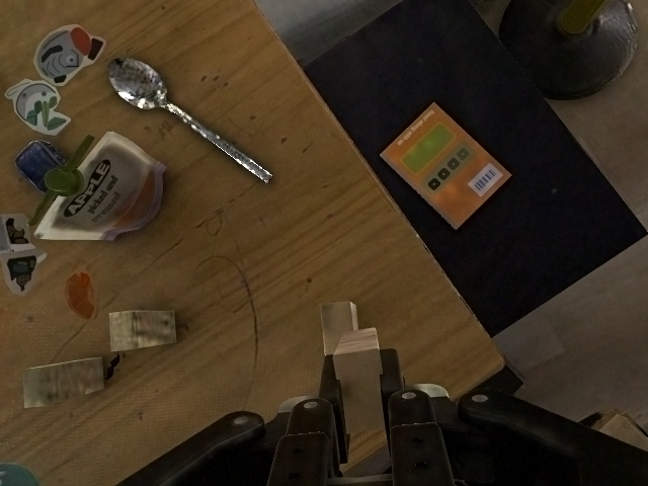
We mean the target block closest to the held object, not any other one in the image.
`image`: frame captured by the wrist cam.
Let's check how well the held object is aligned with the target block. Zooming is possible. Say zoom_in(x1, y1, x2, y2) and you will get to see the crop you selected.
zoom_in(260, 280, 430, 450)
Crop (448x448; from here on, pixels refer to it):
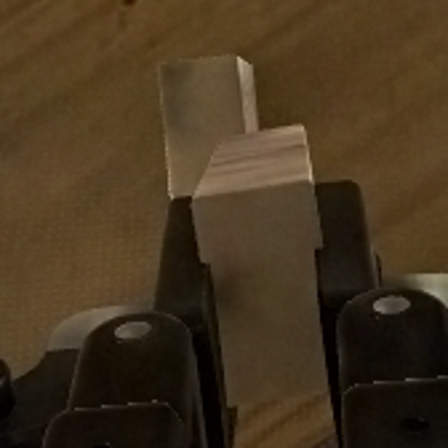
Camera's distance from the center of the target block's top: 25.4 cm
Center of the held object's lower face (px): [273, 202]
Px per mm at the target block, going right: 5.5
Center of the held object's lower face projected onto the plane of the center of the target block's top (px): [274, 197]
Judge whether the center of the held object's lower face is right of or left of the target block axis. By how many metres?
0.0127 m right
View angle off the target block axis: 5 degrees
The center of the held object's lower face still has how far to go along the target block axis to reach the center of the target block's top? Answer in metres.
Unclear from nearly end-on: about 0.0000 to 0.0170 m. A look from the side would help.
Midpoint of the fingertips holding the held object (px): [274, 259]
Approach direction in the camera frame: [0.09, 0.12, 0.99]
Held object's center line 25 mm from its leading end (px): [273, 223]
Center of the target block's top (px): [203, 127]
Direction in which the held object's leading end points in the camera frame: [0.08, 0.08, 0.99]
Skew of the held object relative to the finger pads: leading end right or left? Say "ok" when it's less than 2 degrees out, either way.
ok
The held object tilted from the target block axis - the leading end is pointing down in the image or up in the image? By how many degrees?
2 degrees up
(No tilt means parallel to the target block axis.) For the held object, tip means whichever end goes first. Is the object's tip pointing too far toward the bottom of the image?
No
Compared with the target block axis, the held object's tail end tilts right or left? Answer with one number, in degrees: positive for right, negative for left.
1
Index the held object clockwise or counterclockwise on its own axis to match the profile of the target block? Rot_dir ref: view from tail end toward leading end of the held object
Clockwise
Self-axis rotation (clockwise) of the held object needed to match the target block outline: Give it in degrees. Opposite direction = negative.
3
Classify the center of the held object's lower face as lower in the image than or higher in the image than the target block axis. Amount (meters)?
0.0124 m lower
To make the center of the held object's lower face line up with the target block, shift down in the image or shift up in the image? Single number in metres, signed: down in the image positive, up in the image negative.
-0.0124
